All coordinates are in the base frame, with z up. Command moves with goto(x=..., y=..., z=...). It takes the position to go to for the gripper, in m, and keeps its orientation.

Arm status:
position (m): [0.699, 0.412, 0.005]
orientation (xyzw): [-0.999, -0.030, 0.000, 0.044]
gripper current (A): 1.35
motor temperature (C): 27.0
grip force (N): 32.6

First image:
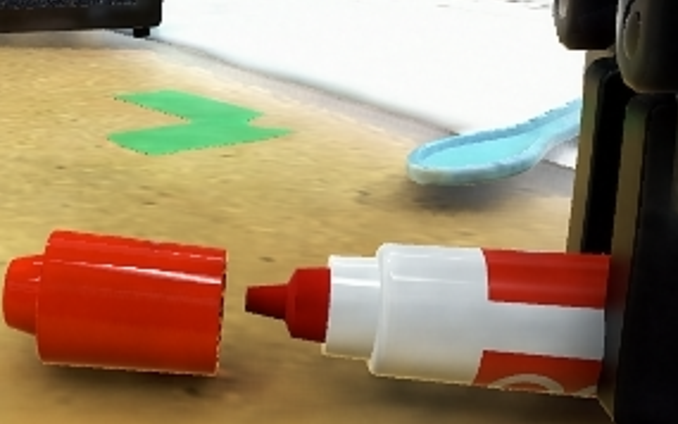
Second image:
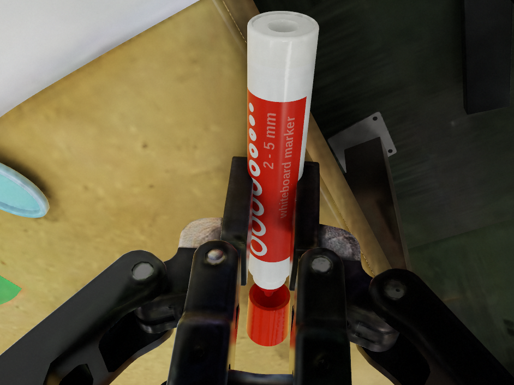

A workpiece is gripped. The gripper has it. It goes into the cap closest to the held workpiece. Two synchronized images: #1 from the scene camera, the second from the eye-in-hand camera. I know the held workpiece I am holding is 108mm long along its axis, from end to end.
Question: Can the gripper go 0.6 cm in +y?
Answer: goto(x=0.699, y=0.418, z=0.005)
